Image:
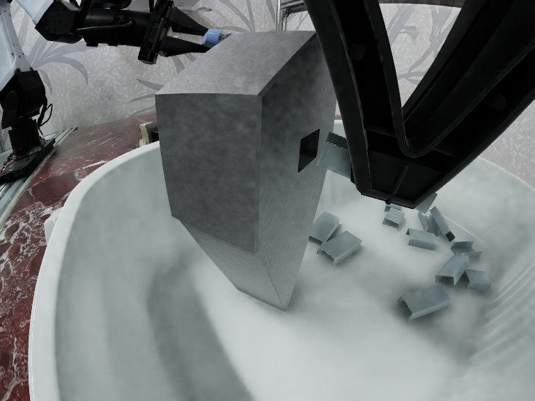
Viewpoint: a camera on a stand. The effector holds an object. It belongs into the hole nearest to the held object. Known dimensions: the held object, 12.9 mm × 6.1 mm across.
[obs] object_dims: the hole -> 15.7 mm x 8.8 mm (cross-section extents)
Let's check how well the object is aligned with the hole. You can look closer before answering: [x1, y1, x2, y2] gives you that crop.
[260, 110, 360, 210]
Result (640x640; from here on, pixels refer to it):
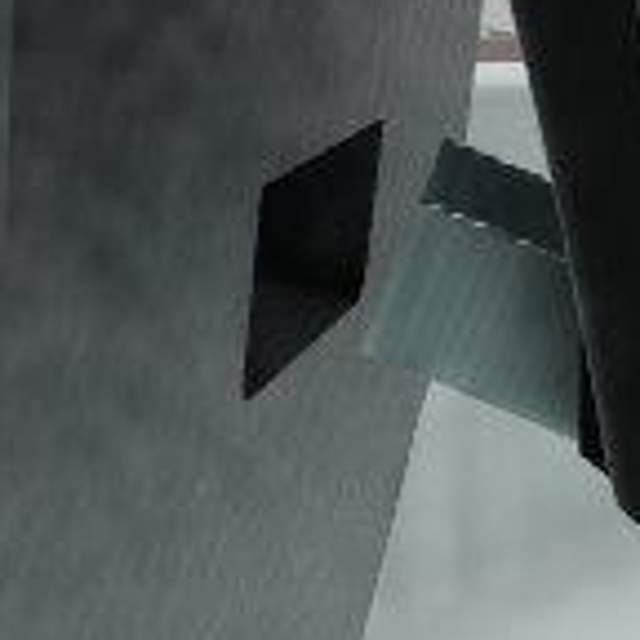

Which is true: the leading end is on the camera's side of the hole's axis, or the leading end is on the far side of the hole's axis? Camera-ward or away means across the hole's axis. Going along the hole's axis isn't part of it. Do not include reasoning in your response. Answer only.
camera's side

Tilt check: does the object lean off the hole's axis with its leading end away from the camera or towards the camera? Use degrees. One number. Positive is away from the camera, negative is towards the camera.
-13

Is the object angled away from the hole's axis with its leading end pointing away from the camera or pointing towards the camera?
towards

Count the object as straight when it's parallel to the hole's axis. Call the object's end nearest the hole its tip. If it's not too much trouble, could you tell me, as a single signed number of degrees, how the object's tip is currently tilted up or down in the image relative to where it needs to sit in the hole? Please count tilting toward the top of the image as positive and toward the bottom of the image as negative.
+10°
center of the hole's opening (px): (318, 249)
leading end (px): (405, 236)
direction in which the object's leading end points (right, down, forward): [-0.91, -0.39, 0.14]
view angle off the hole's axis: 74°
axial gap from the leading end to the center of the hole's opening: 4 mm
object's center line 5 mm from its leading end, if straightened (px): (530, 264)
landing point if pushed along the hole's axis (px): (301, 214)
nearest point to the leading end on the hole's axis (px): (417, 271)
